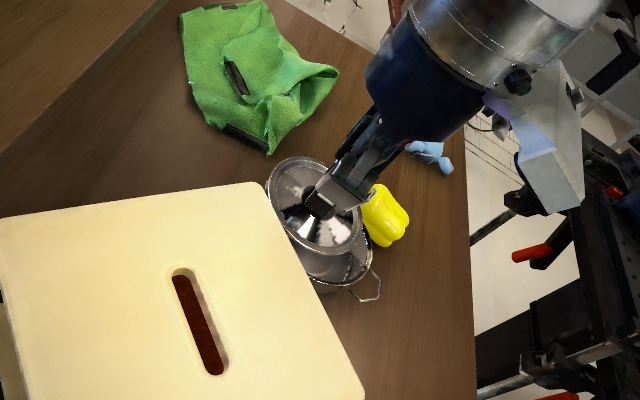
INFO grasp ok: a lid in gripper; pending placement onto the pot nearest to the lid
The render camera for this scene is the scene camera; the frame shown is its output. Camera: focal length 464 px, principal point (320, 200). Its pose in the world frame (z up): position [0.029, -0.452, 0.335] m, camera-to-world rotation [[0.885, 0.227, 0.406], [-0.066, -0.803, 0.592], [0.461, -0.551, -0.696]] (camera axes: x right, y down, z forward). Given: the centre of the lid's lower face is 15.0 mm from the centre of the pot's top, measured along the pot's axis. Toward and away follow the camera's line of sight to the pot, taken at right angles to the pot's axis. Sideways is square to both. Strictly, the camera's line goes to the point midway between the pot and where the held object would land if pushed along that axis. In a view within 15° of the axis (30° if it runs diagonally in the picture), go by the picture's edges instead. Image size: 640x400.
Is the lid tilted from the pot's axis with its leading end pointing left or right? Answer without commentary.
left
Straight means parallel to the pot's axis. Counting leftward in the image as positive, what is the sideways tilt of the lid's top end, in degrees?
-6.1°
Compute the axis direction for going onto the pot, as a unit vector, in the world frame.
[0.00, 0.00, -1.00]
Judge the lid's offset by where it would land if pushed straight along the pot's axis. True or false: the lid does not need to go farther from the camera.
True
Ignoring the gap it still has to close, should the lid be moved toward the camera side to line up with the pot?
Yes
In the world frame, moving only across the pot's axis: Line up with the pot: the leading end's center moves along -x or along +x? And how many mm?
16.0 mm +x
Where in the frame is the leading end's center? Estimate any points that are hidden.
(316, 205)
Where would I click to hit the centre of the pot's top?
(325, 234)
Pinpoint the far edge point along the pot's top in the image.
(349, 205)
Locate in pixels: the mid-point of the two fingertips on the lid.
(320, 201)
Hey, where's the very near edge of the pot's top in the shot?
(296, 268)
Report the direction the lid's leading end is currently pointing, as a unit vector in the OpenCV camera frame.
[-0.54, 0.48, 0.69]
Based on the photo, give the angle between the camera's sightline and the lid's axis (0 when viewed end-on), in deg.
45.8
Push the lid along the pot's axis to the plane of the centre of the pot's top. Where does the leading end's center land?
(308, 214)
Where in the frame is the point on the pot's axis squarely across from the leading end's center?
(333, 226)
